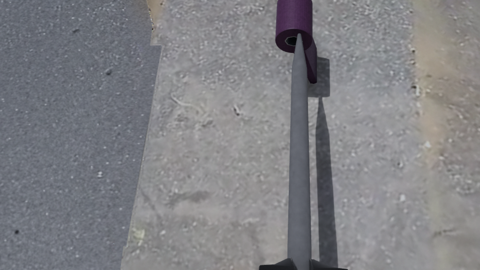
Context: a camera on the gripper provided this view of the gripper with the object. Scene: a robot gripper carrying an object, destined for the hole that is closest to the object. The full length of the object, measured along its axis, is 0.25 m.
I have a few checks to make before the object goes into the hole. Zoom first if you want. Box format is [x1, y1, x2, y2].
[270, 0, 370, 100]
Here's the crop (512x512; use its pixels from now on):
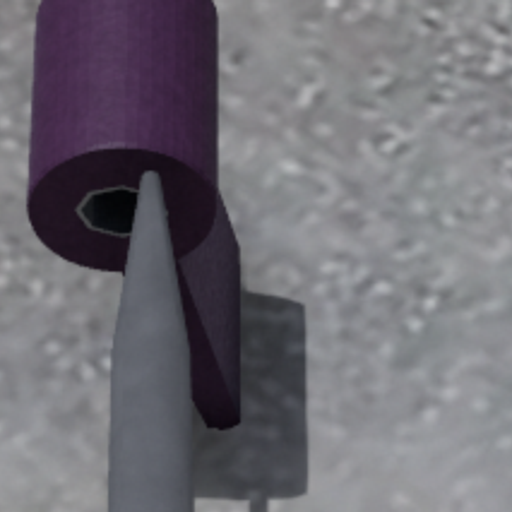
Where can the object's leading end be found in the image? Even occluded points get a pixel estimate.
(150, 177)
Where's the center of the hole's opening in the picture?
(121, 211)
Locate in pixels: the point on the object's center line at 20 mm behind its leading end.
(150, 315)
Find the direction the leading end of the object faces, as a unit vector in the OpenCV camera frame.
[0.06, -0.82, 0.58]
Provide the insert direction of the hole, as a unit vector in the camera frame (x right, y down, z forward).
[0.07, -0.85, 0.52]
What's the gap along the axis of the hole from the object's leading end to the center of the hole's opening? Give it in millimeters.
0.9 mm
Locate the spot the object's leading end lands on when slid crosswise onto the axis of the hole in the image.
(121, 217)
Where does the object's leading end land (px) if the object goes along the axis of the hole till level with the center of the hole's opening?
(150, 171)
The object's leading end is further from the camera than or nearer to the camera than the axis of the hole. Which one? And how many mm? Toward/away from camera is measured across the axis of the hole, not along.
6.5 mm nearer
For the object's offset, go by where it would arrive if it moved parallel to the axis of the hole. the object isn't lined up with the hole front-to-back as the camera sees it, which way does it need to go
back, away from the camera
